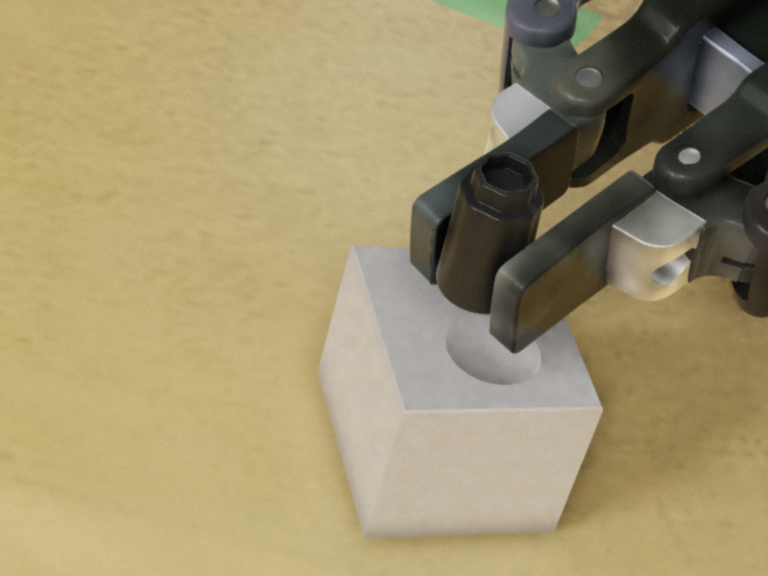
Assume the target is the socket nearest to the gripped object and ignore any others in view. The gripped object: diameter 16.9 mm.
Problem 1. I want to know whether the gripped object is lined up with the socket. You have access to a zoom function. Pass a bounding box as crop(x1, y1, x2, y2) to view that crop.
crop(230, 120, 620, 510)
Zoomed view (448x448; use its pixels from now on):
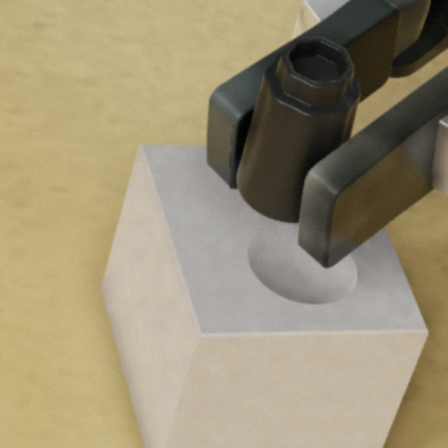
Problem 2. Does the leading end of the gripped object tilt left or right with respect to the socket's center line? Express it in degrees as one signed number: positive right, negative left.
3
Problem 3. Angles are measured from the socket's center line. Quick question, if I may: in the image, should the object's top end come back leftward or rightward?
It should come back 3° rightward.
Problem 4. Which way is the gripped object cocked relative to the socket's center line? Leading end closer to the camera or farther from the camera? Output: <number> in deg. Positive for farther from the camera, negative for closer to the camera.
6
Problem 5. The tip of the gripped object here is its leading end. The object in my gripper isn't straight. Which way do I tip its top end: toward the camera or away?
Away from the camera.
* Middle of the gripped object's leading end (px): [286, 186]
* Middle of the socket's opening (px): [302, 264]
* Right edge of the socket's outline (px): [356, 282]
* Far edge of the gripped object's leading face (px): [297, 152]
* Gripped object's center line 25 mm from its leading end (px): [313, 79]
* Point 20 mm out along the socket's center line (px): [332, 178]
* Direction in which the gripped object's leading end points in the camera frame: [-0.14, 0.68, 0.72]
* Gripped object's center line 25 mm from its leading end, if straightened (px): [323, 72]
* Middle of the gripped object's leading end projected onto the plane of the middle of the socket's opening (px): [265, 251]
